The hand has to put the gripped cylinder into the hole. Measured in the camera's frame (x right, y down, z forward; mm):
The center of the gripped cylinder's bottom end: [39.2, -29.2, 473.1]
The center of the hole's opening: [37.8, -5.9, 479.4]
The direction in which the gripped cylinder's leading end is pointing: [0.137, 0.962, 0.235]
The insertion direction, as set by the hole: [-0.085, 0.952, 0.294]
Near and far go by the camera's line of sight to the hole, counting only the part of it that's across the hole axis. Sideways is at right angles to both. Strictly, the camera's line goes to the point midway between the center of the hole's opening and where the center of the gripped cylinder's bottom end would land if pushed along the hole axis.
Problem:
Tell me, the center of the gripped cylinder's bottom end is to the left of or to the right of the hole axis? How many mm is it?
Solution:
0.7 mm left
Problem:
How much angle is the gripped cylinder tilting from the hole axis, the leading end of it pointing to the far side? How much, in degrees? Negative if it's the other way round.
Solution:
-2.1
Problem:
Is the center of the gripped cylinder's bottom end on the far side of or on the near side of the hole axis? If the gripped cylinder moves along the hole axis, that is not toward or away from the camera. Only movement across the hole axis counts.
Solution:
Far side
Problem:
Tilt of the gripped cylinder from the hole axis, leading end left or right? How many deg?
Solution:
13.0° right
